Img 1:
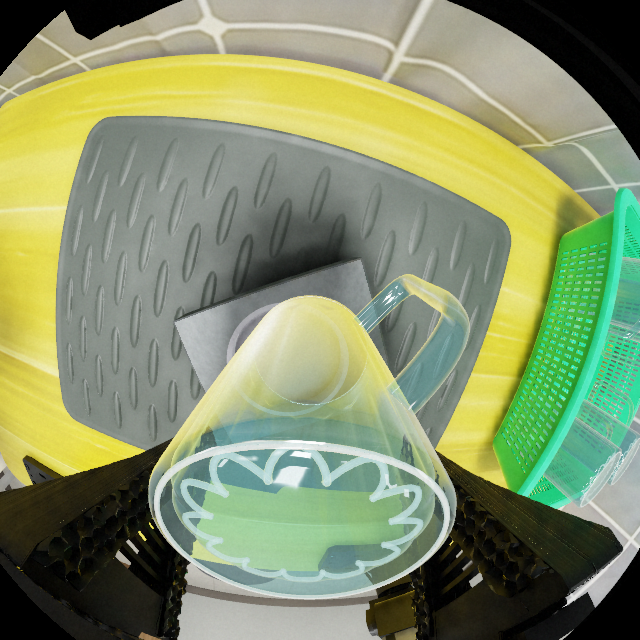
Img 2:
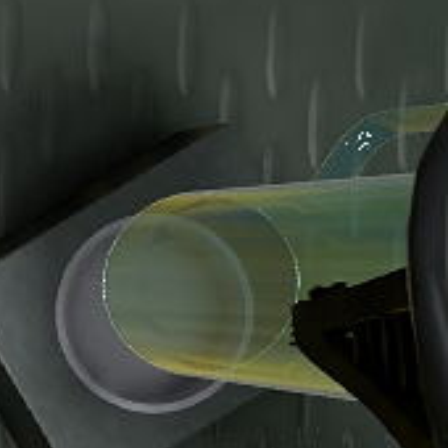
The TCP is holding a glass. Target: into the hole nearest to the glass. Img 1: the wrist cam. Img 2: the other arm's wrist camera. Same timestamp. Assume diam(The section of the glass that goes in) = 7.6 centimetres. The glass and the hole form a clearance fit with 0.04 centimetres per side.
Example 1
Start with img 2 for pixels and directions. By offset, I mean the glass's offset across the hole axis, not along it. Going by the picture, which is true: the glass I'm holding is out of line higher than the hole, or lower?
higher

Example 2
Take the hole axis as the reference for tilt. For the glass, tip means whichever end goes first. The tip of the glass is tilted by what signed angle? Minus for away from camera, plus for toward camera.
-6°

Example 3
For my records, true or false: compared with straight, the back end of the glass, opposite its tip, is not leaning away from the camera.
True

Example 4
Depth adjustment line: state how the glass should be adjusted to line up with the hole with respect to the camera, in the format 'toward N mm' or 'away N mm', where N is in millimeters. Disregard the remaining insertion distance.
toward 12 mm
